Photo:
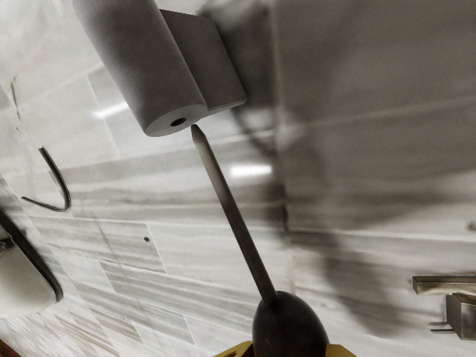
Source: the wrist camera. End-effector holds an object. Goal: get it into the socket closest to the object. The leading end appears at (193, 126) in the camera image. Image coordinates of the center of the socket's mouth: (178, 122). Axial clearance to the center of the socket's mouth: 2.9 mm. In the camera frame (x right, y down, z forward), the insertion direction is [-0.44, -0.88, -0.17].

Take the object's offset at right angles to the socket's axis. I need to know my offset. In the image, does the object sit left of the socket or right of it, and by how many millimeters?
Right of it, 5 mm
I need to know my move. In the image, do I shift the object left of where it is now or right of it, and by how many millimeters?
Left of it, 5 mm
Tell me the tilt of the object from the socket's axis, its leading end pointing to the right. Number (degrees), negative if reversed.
4
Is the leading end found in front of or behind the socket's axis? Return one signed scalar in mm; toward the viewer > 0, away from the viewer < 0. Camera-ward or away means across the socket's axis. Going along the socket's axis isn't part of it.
-5
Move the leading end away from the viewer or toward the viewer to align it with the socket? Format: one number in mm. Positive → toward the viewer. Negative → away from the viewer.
5
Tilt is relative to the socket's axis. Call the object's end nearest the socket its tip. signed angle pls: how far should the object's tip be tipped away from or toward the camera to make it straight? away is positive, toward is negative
-15°
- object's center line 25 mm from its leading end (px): (215, 174)
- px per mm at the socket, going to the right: 2.4
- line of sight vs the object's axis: 61°
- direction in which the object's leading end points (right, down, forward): [-0.41, -0.91, 0.10]
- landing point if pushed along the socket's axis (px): (190, 120)
